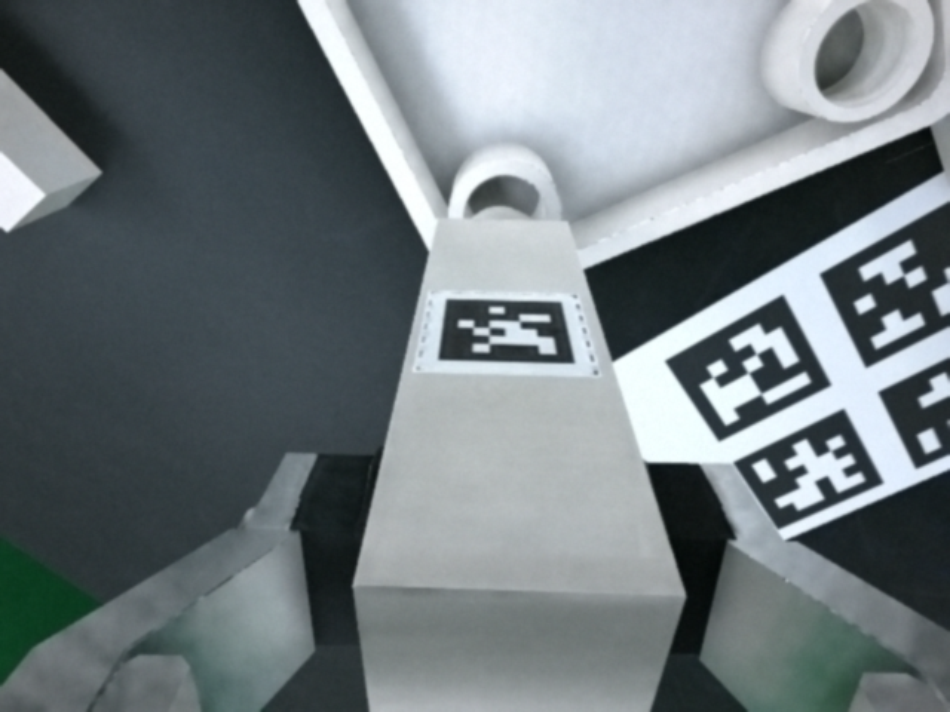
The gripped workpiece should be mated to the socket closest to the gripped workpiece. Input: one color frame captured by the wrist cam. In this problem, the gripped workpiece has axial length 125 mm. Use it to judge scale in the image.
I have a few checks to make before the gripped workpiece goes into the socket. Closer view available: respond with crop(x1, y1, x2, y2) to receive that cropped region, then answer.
crop(290, 110, 620, 440)
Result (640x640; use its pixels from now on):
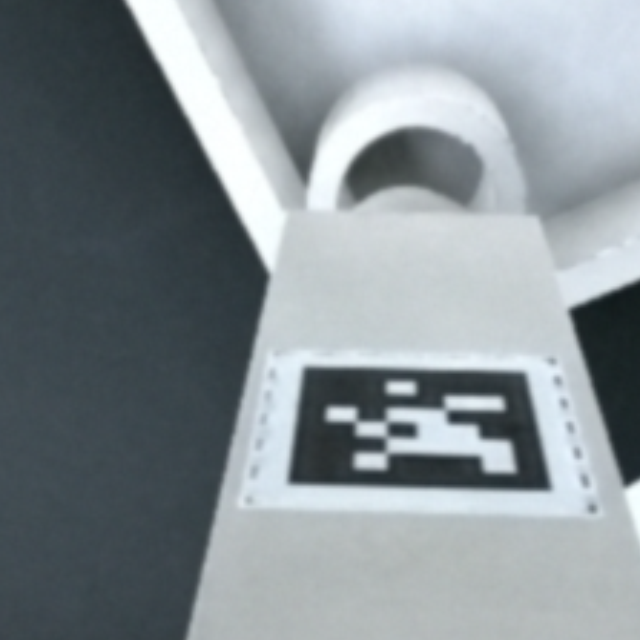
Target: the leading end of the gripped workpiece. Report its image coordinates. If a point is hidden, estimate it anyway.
(405, 252)
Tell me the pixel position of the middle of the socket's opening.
(416, 209)
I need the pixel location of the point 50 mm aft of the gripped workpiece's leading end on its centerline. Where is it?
(409, 421)
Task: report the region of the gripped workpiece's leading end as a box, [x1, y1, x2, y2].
[335, 184, 474, 317]
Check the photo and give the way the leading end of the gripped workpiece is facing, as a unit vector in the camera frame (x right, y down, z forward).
[0.02, -0.53, 0.85]
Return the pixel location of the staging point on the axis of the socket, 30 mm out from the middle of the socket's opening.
(420, 276)
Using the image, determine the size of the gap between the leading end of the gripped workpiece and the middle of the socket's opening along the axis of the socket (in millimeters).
10.4 mm
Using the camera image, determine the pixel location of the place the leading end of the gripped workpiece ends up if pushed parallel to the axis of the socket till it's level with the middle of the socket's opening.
(404, 230)
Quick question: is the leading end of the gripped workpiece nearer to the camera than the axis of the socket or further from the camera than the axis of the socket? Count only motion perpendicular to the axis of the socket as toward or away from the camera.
further
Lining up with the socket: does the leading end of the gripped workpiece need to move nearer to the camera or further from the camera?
nearer
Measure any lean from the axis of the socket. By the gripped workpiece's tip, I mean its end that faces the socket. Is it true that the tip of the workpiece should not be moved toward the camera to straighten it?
Yes
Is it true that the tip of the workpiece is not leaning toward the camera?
No
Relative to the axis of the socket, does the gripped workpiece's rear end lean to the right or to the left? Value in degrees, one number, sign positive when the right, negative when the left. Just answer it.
0
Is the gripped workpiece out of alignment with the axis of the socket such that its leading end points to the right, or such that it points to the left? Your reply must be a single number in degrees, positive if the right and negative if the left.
0
